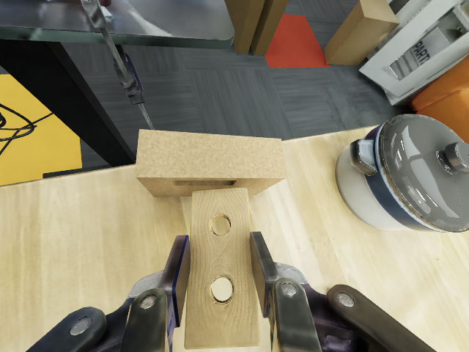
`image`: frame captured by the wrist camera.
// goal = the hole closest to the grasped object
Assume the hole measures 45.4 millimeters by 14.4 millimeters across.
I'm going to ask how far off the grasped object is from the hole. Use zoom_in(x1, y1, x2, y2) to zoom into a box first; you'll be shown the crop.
zoom_in(80, 122, 310, 352)
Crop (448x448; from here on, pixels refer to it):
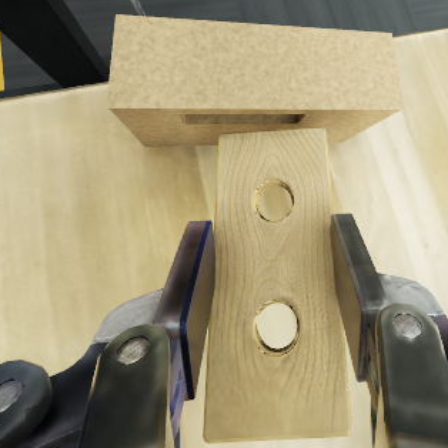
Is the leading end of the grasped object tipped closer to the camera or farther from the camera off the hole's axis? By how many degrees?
9 deg farther
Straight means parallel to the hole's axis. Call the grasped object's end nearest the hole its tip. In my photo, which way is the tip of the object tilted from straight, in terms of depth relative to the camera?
Away from the camera
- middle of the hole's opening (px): (244, 119)
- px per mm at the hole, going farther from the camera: 0.7
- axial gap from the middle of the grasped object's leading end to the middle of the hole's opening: 5.5 mm
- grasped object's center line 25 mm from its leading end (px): (274, 199)
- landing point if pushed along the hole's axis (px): (272, 119)
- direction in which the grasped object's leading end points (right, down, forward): [-0.05, -0.90, 0.43]
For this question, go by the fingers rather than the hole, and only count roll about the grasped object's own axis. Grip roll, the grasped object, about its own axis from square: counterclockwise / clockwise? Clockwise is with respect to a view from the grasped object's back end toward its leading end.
counterclockwise
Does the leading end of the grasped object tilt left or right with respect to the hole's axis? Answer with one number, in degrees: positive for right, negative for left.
2
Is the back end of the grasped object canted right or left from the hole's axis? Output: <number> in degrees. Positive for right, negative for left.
-2
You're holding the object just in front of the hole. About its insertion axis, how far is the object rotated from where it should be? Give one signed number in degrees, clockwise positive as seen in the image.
-16°
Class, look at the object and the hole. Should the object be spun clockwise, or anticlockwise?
clockwise
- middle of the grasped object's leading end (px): (273, 132)
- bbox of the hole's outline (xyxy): [179, 114, 306, 124]
